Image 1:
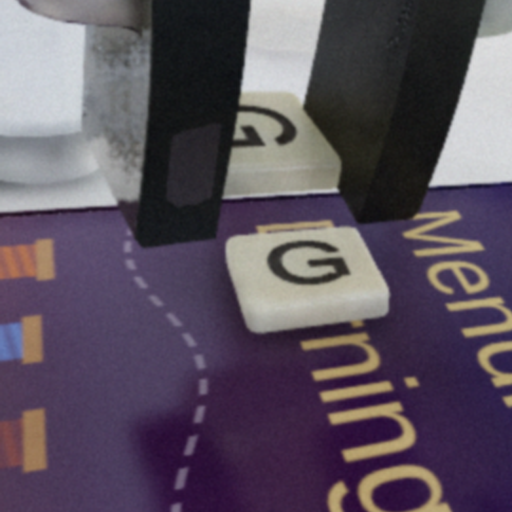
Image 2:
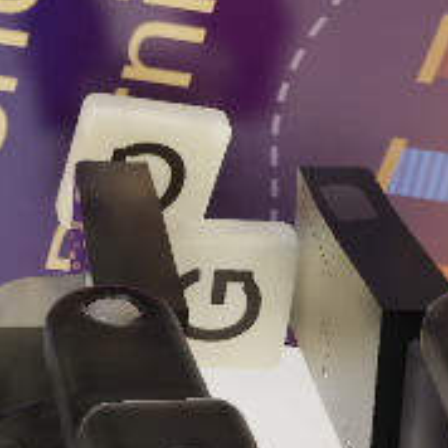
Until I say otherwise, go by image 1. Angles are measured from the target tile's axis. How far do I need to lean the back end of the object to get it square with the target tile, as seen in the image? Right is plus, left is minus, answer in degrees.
-6°
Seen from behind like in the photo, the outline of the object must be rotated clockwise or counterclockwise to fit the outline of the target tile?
clockwise
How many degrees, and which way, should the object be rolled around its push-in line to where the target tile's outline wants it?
8° clockwise.
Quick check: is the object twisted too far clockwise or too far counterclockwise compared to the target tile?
counterclockwise
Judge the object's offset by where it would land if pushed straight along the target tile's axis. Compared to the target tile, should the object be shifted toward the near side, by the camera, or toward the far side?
Toward the near side, 3 mm.
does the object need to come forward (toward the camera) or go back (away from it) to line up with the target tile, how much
forward, 3 mm
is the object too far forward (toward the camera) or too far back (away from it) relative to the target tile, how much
too far back, 3 mm
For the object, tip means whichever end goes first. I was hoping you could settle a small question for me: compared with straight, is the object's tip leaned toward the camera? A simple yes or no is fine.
No
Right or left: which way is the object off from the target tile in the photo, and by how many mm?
Left, 8 mm
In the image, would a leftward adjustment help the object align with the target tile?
No
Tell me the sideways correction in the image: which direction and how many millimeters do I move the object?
Right, 8 mm
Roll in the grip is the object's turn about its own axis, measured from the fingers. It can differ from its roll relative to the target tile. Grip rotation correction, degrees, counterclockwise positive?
+2°
